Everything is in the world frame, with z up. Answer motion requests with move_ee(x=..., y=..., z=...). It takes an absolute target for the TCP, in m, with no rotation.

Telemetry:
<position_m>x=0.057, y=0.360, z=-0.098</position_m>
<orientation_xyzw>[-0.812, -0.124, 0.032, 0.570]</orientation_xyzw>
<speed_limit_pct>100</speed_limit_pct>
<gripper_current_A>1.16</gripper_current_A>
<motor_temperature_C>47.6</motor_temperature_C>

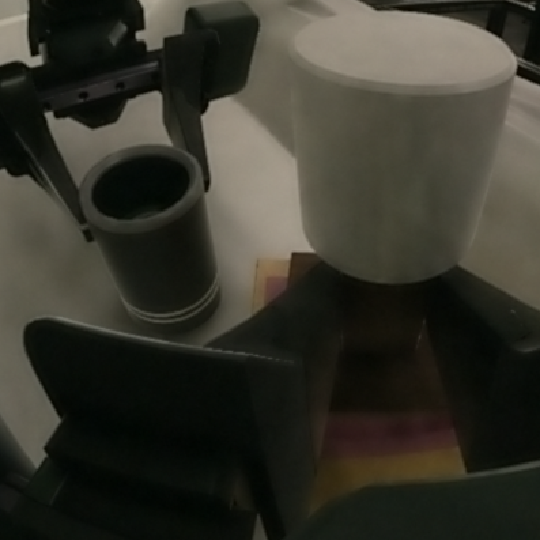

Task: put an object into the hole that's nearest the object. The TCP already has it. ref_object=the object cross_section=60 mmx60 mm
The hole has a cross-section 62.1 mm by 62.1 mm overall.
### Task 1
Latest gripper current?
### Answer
1.16 A
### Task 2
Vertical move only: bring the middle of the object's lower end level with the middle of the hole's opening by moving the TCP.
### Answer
move_ee(x=0.057, y=0.360, z=-0.116)
